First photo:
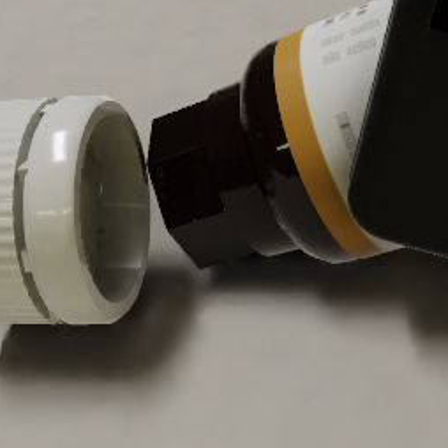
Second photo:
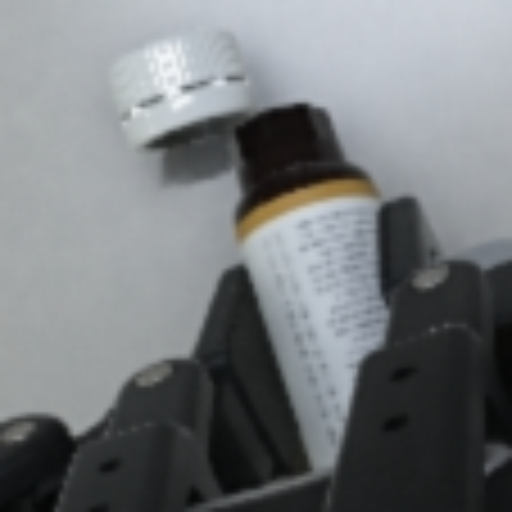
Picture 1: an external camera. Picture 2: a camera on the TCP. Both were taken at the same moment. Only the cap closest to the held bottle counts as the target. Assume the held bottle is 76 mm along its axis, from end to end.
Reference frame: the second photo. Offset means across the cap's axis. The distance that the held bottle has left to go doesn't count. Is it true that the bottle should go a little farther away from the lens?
No
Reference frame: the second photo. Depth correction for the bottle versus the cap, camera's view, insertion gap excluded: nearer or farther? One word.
nearer
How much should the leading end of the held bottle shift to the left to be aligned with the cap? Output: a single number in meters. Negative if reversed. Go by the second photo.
0.0128
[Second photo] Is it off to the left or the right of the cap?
right
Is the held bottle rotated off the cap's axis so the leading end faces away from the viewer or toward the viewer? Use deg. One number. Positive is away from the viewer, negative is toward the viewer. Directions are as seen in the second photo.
17
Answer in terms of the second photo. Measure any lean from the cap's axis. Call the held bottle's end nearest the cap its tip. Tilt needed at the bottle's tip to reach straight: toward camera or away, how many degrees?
Toward, 17°
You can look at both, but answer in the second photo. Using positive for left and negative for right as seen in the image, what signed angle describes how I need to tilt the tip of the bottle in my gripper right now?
2°
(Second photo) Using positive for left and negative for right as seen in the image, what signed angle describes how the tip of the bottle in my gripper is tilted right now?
-2°
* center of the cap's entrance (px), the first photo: [115, 207]
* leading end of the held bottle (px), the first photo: [188, 191]
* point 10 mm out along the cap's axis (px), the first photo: [211, 205]
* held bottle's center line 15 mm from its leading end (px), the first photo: [313, 149]
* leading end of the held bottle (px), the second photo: [277, 129]
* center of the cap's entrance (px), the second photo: [197, 131]
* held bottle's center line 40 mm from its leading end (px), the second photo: [354, 345]
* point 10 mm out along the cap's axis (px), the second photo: [216, 187]
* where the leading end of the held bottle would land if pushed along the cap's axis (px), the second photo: [270, 109]
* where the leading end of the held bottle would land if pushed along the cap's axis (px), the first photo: [157, 192]
